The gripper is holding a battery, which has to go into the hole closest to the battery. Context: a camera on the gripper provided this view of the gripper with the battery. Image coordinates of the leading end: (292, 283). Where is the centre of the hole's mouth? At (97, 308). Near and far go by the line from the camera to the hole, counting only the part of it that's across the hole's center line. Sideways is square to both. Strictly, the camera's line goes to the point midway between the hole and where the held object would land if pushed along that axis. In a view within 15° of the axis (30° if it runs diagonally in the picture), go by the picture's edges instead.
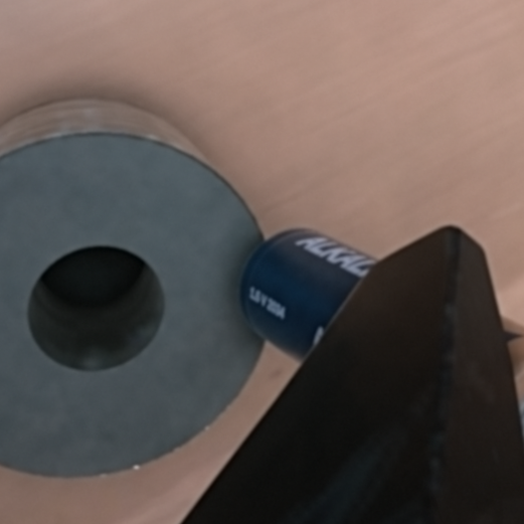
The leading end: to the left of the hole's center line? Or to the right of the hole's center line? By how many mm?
right, 21 mm
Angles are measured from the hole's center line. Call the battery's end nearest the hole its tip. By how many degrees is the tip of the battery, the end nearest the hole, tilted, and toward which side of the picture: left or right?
11° to the left
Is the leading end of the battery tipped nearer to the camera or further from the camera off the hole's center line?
nearer
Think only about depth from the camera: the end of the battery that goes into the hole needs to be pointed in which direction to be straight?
Away from the camera
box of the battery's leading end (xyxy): [236, 226, 344, 341]
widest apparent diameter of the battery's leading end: 120 px
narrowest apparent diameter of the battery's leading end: 102 px
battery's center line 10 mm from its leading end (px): (329, 305)
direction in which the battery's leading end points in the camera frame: [-0.57, -0.11, 0.82]
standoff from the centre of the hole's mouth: 4 mm
